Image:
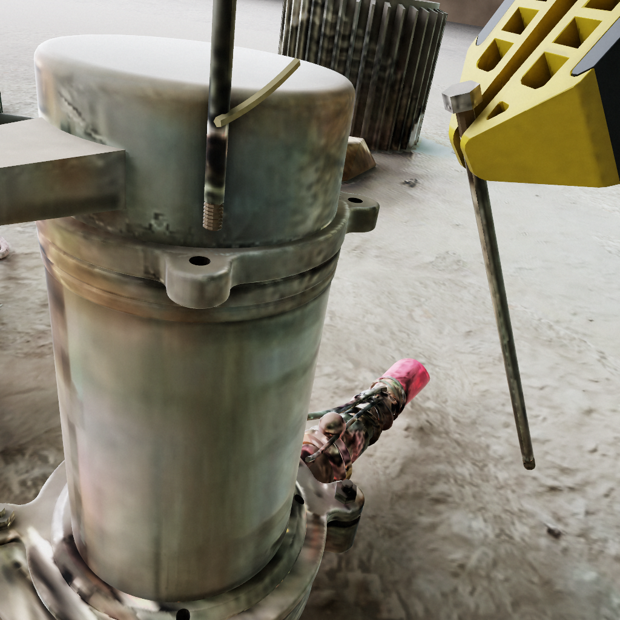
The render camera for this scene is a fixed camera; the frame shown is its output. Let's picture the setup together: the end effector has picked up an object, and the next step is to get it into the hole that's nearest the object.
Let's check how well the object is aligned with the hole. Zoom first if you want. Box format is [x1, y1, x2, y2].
[130, 100, 350, 320]
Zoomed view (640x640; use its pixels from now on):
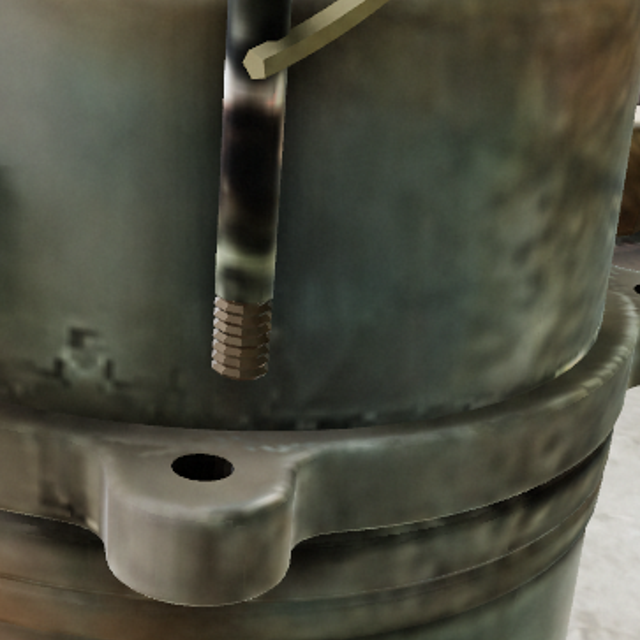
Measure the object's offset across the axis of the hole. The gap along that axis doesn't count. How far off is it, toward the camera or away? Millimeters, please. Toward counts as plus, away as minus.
+1.2 mm
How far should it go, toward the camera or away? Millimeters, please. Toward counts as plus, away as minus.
-1.2 mm
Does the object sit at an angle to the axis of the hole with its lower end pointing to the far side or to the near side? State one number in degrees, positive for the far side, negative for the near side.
-1
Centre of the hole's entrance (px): x=202, y=467
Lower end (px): x=239, y=371
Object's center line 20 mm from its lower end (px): x=251, y=156
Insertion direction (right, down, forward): [-0.14, 0.85, 0.51]
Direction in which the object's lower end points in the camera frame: [-0.13, 0.86, 0.50]
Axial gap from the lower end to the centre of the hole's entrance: 10.8 mm
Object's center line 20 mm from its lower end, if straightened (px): x=251, y=157
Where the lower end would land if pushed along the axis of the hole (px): x=234, y=475
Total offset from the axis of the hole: 3.2 mm
